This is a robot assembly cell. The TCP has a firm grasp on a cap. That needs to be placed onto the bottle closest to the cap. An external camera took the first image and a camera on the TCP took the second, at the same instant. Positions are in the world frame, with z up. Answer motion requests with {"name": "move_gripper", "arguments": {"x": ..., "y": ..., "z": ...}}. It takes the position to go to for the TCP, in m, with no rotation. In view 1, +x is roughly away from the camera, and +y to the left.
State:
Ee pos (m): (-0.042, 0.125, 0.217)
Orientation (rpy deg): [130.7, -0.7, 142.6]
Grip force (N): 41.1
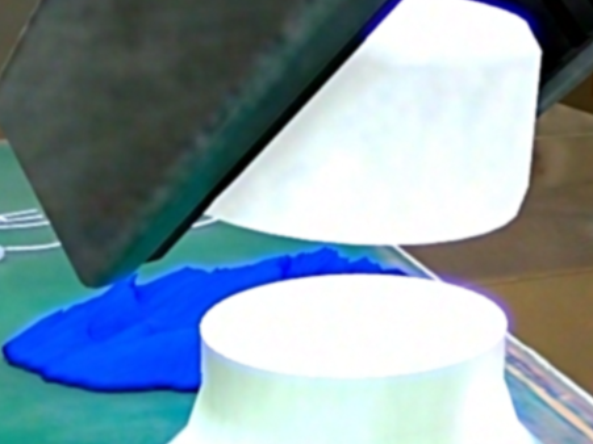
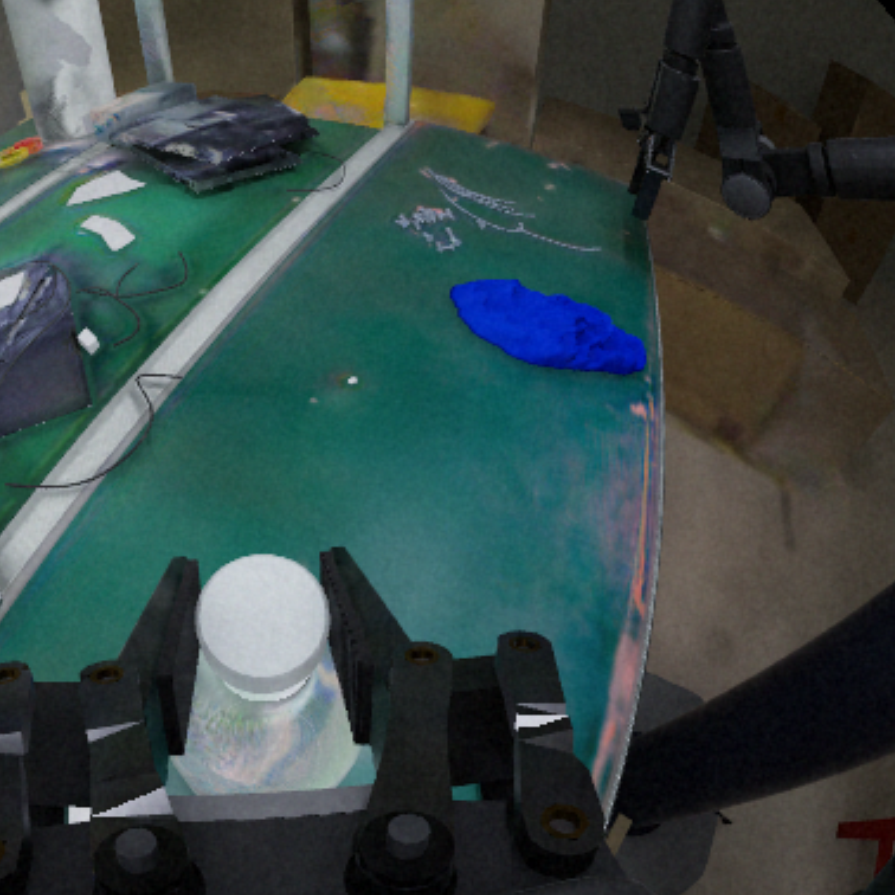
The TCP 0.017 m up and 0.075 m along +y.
{"name": "move_gripper", "arguments": {"x": -0.042, "y": 0.200, "z": 0.234}}
